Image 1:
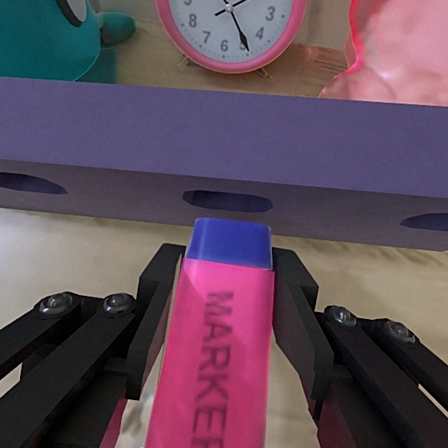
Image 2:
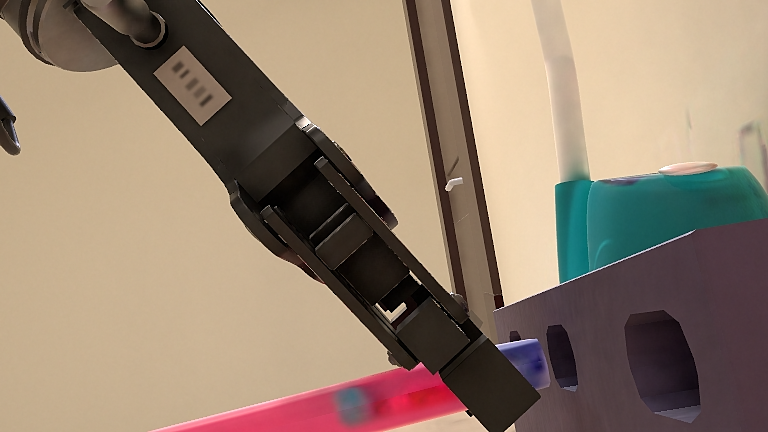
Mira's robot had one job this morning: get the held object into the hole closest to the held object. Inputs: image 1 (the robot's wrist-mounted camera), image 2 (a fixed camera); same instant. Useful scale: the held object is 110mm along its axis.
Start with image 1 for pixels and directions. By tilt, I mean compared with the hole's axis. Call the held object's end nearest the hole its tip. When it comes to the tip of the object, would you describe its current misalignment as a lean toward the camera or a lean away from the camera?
Toward

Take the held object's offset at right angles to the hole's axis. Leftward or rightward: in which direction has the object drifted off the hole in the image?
Rightward

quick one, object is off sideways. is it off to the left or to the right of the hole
to the right

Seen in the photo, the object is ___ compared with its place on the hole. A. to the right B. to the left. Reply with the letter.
A
